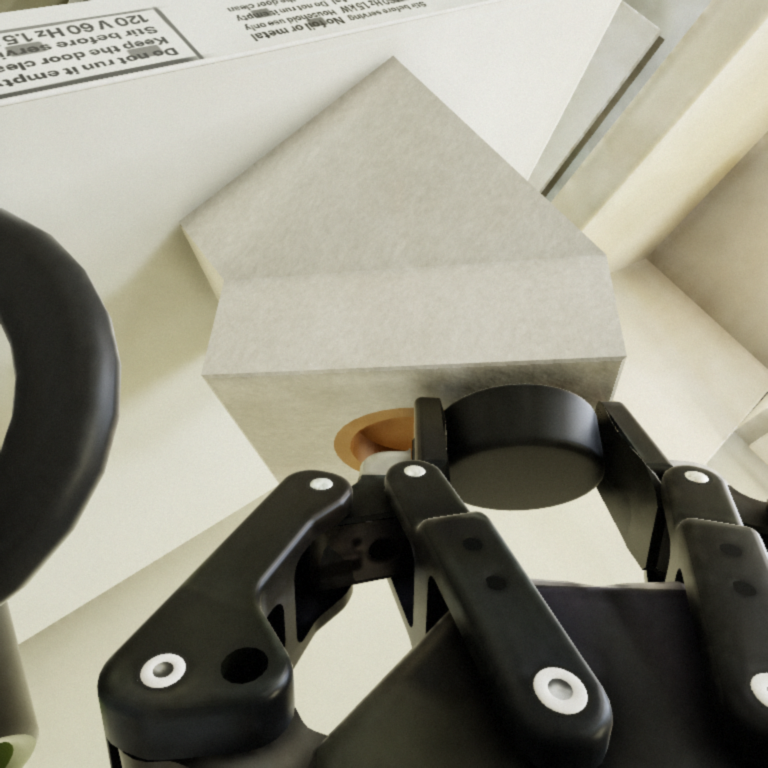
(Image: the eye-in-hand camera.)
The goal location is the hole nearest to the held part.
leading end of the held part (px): (514, 423)
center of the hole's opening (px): (418, 450)
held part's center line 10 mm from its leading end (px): (517, 456)
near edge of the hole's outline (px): (413, 416)
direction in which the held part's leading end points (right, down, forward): [0.04, -0.83, 0.55]
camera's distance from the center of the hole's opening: 19.7 cm
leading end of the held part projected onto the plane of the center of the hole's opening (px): (513, 408)
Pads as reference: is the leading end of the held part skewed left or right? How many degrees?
0°
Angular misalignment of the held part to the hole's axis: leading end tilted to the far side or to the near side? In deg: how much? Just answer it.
1° to the far side
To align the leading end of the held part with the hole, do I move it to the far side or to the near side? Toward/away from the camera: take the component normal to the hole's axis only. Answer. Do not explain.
far side
